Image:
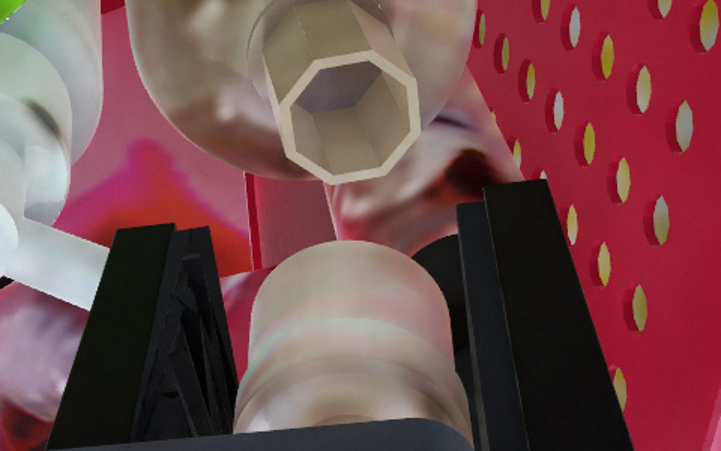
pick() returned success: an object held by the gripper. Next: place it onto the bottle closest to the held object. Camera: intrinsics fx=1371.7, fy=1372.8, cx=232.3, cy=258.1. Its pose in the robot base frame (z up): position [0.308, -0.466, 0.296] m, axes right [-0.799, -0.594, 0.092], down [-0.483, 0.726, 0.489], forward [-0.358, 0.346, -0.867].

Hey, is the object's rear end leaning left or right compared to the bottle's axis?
left

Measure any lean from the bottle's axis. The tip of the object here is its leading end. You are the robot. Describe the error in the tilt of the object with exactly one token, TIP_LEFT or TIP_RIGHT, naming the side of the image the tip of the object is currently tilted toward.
TIP_RIGHT

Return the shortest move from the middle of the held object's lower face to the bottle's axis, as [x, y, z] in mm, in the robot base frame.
[3.5, -13.1, 0.0]

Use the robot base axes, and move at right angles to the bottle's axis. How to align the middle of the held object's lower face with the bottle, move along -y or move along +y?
-y

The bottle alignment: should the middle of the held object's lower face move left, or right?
right

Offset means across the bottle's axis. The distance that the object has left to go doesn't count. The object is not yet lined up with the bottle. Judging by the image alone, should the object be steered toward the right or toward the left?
Toward the right

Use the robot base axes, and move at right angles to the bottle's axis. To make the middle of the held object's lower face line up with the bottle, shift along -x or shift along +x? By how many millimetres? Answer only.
+x, 3.5 mm

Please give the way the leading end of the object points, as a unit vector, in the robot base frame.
[-0.15, -0.12, -0.98]

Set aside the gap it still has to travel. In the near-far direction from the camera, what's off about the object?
It's too far from the camera.

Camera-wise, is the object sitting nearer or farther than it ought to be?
farther

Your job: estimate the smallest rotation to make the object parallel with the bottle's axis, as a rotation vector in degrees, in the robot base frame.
[7, -8, 0]
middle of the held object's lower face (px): (349, 327)
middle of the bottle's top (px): (351, 120)
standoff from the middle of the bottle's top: 31.9 mm
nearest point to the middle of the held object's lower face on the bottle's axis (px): (397, 232)
